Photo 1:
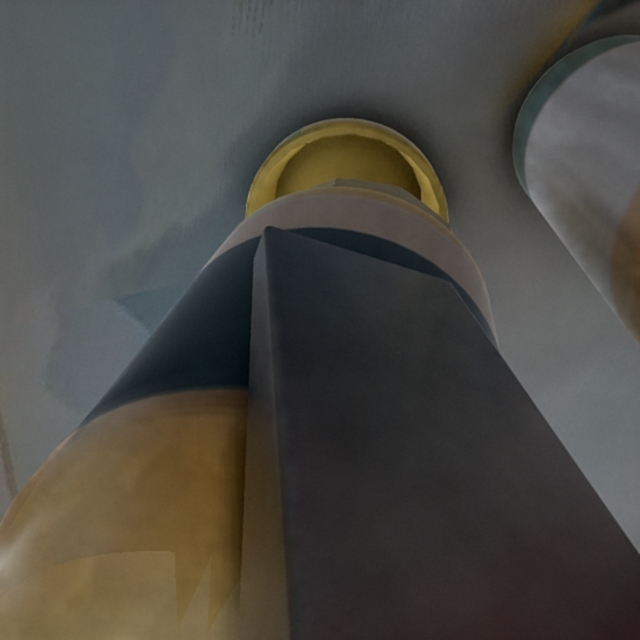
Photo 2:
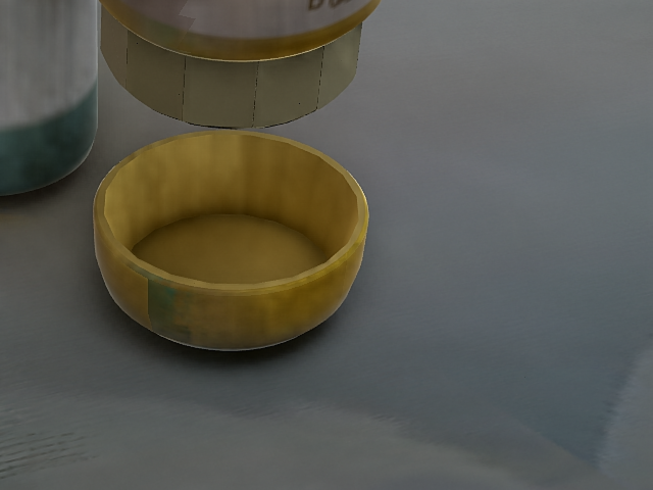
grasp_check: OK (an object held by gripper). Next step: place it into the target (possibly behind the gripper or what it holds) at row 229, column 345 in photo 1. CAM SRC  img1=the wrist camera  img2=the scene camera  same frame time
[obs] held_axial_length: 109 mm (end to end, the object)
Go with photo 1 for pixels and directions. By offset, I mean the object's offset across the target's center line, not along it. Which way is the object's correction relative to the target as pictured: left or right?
Left
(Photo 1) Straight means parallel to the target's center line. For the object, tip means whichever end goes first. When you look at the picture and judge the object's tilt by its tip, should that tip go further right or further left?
The tip should go further left.
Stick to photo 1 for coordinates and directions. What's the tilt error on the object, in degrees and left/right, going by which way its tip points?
5° right
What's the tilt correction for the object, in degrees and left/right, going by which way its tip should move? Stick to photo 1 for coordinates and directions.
5° left
